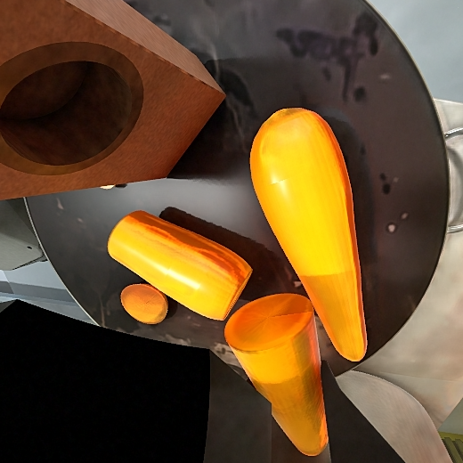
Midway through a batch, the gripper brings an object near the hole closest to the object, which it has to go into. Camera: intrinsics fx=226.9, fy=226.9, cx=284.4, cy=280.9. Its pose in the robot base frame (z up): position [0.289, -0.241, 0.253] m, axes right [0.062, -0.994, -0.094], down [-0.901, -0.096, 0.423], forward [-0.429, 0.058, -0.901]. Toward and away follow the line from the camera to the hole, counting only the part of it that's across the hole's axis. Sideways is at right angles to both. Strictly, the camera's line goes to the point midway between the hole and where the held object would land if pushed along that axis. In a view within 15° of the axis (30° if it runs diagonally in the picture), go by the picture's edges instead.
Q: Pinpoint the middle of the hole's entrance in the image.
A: (78, 120)
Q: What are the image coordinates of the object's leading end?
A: (268, 317)
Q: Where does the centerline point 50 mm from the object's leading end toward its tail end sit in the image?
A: (291, 384)
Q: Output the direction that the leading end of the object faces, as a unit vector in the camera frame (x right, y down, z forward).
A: [-0.25, -0.87, -0.44]
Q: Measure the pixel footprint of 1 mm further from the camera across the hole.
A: 2.2
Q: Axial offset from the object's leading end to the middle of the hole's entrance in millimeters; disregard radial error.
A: 107 mm
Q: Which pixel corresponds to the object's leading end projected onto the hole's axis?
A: (269, 315)
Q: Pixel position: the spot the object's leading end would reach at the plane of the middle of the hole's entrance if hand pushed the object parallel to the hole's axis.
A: (75, 121)
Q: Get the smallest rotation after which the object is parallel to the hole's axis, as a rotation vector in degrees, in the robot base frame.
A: [-2, 2, 26]
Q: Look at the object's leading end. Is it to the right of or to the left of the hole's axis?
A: left
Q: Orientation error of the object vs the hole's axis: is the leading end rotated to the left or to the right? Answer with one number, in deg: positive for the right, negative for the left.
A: 21
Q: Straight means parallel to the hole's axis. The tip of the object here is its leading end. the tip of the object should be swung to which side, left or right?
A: left
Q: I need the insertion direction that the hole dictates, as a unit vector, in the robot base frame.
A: [0.72, 0.69, 0.00]
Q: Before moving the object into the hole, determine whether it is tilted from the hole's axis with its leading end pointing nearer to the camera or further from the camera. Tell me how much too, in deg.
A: nearer, 16 degrees
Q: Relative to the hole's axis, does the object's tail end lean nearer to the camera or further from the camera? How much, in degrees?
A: further, 16 degrees
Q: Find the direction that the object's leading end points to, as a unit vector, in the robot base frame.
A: [0.95, 0.30, 0.05]
